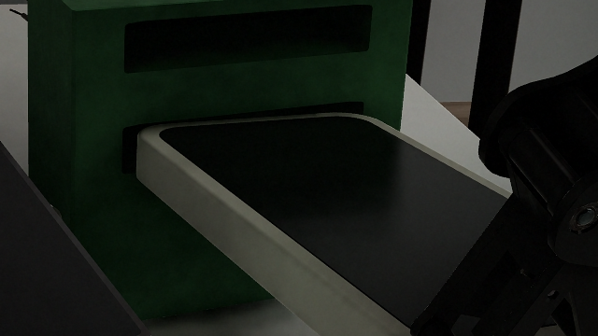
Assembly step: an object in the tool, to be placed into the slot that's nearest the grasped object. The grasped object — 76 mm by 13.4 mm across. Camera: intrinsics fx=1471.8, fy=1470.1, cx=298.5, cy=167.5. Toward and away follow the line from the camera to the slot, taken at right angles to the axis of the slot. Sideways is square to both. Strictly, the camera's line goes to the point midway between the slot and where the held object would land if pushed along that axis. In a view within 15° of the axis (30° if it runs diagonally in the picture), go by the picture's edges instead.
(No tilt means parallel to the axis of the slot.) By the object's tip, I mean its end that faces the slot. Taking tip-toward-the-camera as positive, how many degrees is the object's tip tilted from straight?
-3 degrees
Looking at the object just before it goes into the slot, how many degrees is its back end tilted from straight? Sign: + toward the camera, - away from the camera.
+3°
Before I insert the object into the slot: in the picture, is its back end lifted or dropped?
Lifted
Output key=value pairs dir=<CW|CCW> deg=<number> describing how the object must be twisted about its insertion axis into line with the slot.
dir=CCW deg=2
